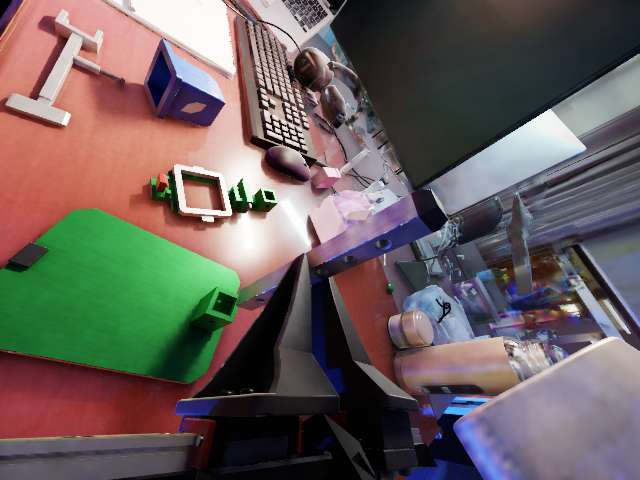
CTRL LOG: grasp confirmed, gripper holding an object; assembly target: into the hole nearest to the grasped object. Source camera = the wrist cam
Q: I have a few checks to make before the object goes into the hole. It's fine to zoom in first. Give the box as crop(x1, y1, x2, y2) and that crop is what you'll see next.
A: crop(180, 250, 280, 350)
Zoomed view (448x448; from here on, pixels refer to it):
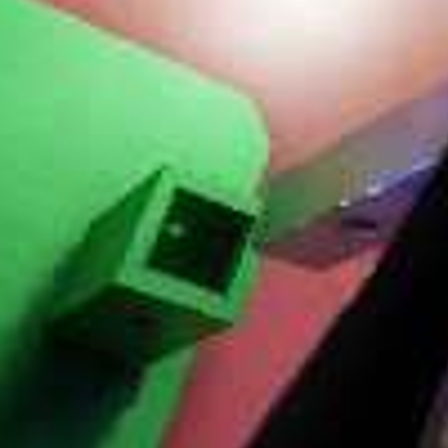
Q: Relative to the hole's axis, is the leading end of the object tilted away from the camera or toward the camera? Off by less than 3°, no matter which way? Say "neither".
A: toward
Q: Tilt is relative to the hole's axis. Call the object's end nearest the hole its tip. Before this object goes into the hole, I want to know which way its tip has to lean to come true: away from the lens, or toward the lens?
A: Away from the lens
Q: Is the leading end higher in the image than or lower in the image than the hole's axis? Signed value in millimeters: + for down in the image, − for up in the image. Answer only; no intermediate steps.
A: 6.1
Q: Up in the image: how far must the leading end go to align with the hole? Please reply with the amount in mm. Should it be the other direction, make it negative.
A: 6.1
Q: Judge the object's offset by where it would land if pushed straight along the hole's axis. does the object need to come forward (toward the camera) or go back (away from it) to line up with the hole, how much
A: forward, 6.5 mm
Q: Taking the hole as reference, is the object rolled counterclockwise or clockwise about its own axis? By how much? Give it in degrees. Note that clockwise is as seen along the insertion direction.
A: counterclockwise, 4°
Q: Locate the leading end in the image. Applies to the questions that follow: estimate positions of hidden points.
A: [287, 228]
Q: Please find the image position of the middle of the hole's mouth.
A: [200, 242]
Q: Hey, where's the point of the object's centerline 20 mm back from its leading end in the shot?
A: [348, 199]
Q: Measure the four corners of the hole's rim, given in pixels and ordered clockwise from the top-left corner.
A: [178, 189], [253, 219], [224, 296], [143, 268]
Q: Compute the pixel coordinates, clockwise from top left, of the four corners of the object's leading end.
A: [265, 183], [326, 206], [310, 273], [245, 252]
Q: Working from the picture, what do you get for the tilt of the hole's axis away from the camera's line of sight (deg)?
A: 24°
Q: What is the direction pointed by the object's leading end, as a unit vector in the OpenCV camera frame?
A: [-0.71, 0.41, 0.57]
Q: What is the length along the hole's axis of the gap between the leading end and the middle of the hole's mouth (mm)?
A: 18.3 mm
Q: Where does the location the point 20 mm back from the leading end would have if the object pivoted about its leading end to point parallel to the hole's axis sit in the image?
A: [340, 198]
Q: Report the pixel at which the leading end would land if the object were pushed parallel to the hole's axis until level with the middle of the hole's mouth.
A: [246, 252]
